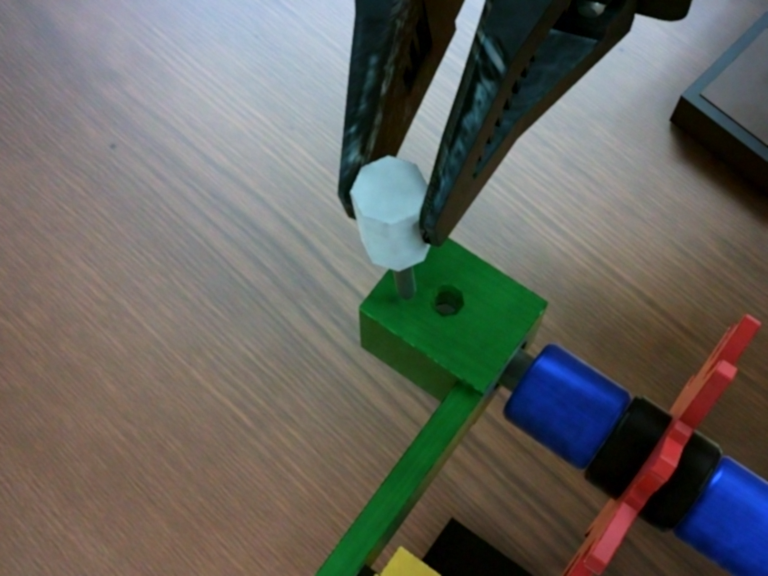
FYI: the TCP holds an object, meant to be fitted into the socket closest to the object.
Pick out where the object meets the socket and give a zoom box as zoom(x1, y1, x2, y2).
zoom(310, 200, 480, 370)
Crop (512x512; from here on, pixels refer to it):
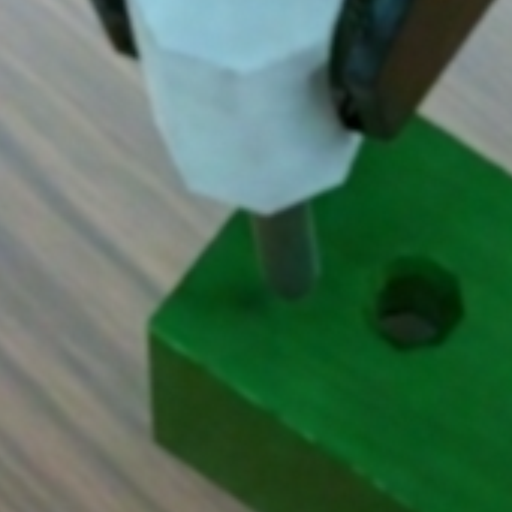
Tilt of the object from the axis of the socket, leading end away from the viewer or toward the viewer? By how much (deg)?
0 degrees
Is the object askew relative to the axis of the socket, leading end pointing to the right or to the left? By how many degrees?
right, 5 degrees
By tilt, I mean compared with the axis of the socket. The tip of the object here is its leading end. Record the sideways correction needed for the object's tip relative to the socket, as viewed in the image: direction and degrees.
Left, 5°
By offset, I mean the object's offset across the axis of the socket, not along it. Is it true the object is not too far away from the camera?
Yes
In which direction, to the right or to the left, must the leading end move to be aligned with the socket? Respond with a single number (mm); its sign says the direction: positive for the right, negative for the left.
9.3
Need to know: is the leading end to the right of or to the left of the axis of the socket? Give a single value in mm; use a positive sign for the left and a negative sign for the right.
9.3
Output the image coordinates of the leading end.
[293, 292]
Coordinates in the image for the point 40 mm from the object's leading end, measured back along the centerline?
[255, 66]
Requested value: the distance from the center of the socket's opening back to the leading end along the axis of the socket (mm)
2.3 mm
